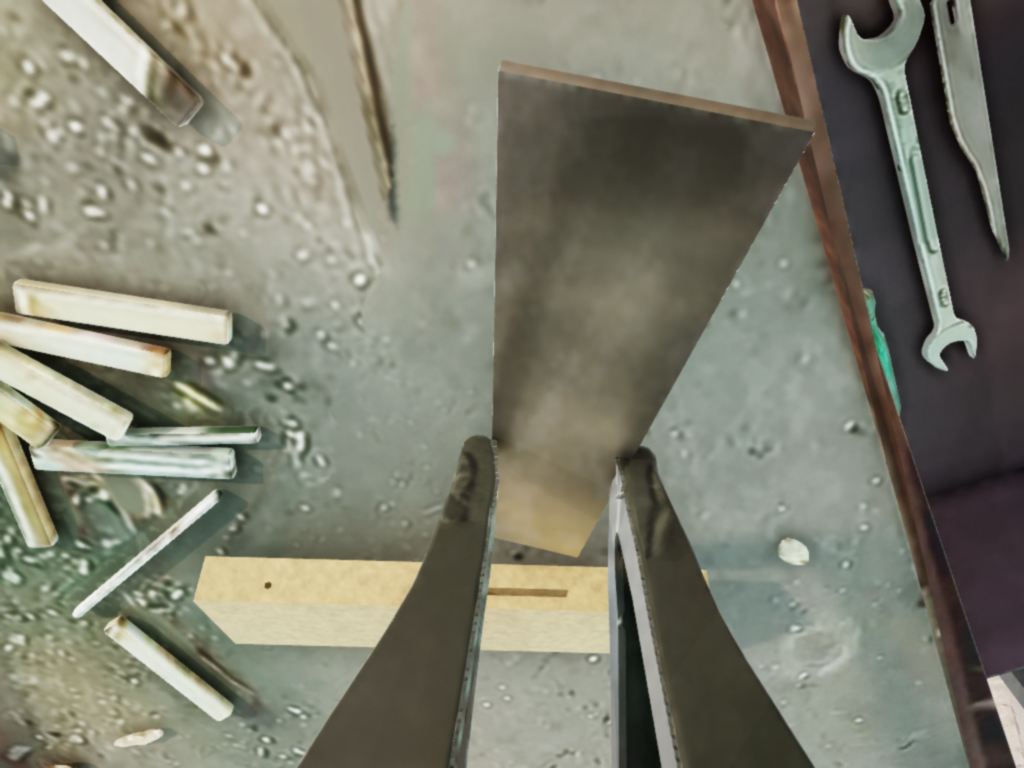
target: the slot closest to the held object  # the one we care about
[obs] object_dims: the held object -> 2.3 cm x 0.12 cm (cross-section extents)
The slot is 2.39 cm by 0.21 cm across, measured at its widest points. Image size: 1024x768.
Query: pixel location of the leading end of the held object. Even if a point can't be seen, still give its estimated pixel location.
[534, 545]
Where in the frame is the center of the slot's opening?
[523, 592]
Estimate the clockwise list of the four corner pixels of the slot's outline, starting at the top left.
[477, 587], [568, 589], [568, 597], [476, 594]
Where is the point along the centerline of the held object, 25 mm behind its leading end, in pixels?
[540, 521]
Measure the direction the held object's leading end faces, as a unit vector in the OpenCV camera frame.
[-0.03, 0.41, 0.91]
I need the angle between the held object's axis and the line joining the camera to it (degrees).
13
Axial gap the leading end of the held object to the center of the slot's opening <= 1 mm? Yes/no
no
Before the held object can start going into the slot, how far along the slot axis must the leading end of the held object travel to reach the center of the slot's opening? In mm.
9.3 mm
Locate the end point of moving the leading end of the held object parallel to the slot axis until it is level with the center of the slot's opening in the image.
[532, 558]
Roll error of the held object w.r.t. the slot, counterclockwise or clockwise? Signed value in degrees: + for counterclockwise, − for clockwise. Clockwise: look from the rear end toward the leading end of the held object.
-12
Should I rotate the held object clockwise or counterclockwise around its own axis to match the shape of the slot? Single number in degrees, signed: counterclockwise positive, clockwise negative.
12
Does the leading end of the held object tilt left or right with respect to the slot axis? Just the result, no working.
left
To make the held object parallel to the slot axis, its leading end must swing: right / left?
right
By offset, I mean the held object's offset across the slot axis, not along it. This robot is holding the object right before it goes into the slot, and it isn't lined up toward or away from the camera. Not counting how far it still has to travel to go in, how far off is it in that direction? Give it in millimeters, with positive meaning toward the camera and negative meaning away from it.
-9.5 mm
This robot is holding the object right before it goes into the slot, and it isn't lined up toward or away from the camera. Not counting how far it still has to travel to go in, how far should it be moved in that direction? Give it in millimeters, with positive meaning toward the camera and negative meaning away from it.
+9.5 mm
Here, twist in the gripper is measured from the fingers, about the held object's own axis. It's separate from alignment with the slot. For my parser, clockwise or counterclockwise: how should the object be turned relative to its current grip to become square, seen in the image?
counterclockwise
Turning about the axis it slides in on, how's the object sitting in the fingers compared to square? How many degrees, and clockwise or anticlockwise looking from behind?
9 degrees clockwise
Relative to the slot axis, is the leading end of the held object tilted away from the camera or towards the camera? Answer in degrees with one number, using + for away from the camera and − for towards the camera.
10
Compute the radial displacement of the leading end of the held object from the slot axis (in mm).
9.6
